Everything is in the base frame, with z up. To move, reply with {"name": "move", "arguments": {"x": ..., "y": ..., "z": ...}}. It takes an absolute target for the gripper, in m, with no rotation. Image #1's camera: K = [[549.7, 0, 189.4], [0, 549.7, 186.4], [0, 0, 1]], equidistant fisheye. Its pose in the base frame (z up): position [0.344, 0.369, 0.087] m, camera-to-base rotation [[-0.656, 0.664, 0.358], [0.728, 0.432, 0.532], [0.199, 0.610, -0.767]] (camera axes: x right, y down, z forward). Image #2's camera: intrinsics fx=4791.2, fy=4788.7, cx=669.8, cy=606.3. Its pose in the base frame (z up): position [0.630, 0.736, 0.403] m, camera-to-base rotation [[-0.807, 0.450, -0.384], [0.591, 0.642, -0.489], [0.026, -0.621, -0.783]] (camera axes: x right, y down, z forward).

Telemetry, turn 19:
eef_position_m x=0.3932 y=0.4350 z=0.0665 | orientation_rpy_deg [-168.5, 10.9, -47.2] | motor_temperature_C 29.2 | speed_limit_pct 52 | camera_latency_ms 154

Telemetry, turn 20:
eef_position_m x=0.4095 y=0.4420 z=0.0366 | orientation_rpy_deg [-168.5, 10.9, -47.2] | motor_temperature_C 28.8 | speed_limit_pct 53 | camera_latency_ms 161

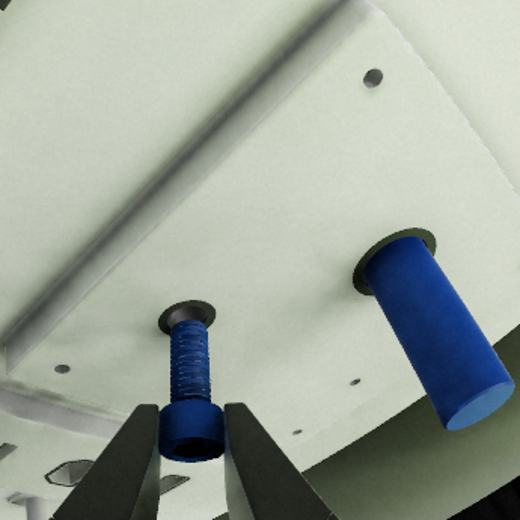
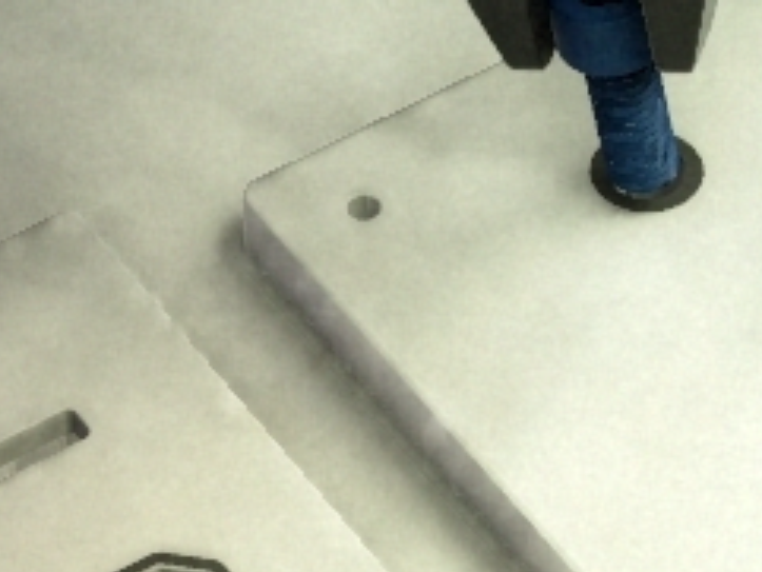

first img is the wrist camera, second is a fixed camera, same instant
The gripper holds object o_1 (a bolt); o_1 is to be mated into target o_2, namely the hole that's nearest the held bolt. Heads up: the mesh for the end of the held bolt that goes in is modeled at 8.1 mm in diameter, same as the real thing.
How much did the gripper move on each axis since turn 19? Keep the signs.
x=0.0163 y=0.0070 z=-0.0299
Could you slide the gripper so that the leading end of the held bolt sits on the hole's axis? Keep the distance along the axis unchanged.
{"name": "move", "arguments": {"x": 0.4082, "y": 0.4408, "z": 0.0366}}
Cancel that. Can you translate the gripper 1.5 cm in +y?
{"name": "move", "arguments": {"x": 0.4095, "y": 0.4570, "z": 0.0366}}
